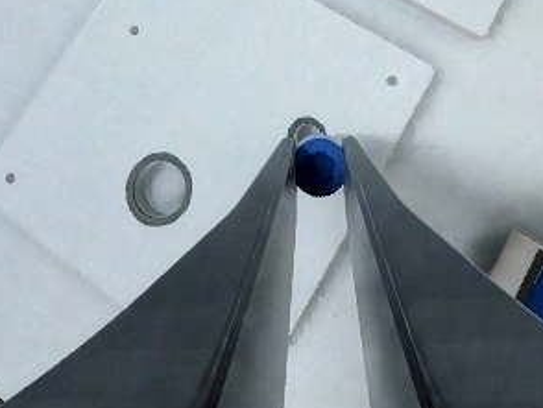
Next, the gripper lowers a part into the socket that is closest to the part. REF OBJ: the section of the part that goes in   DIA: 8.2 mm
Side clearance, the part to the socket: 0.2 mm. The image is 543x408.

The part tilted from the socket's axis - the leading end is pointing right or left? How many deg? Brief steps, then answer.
Leading end at (319, 147)
20 mm back along its center line: (319, 160)
If it were straight, that would be at (312, 153)
The difference has a component of 7.5 px right
At about 4.14 px/mm, that's 7.5 / 4.14 = 1.8 mm
Its tail end leans asin(1.8 / 20) = 5° that way, so its leading end points left
So: Left, 5°
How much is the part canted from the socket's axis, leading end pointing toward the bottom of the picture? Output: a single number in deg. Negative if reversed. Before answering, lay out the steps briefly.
Leading end at (319, 147)
20 mm back along its center line: (319, 160)
If it were straight, that would be at (312, 153)
The difference has a component of 7.5 px toward the bottom of the picture
At about 4.35 px/mm, that's 7.5 / 4.35 = 1.7 mm
Its tail end leans asin(1.7 / 20) = 5° that way, so its leading end points toward the top of the picture
So: -5
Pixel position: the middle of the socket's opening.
(307, 138)
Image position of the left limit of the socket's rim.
(292, 138)
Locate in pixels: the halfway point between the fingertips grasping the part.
(316, 148)
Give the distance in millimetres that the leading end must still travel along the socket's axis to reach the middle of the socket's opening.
Unclear when looking along the axis: about 2 to 18 mm. A look from the side would help.
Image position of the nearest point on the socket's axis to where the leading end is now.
(301, 140)
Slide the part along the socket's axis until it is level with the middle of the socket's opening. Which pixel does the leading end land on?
(323, 144)
